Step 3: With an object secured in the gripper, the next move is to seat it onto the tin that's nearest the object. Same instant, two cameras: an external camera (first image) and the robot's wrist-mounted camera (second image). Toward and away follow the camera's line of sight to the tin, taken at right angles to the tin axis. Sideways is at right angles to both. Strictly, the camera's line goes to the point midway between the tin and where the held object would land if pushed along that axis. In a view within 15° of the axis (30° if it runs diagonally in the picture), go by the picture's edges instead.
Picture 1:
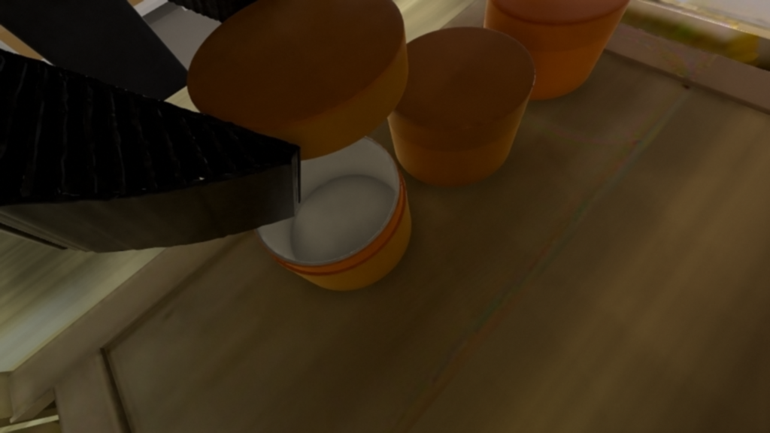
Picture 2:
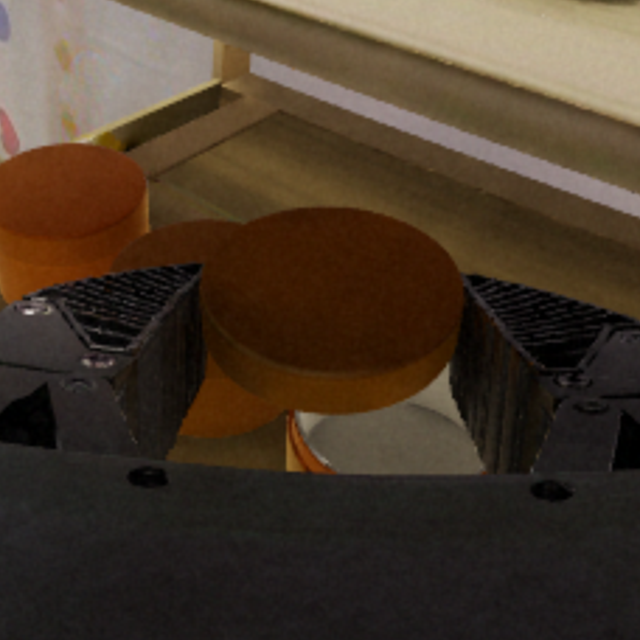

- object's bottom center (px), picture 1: (310, 83)
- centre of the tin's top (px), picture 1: (323, 190)
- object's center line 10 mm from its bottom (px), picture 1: (293, 46)
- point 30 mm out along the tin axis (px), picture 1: (277, 122)
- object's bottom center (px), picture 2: (330, 319)
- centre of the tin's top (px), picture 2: (404, 405)
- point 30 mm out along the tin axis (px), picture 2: (420, 308)
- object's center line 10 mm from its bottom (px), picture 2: (332, 282)
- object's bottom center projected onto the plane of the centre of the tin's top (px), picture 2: (324, 401)
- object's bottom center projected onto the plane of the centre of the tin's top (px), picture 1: (339, 146)
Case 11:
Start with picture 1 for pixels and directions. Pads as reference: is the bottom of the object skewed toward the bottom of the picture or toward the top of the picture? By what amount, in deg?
0.3° down
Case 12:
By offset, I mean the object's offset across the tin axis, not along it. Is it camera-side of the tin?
No.
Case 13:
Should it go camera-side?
Yes.
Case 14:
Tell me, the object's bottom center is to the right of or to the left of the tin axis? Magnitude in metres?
0.012 m right
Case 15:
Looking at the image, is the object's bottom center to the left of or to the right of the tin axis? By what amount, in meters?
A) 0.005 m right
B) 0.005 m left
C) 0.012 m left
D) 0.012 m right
D
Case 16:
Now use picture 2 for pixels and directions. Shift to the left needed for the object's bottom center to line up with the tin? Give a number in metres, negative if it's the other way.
-0.018
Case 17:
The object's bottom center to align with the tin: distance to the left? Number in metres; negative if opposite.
-0.018
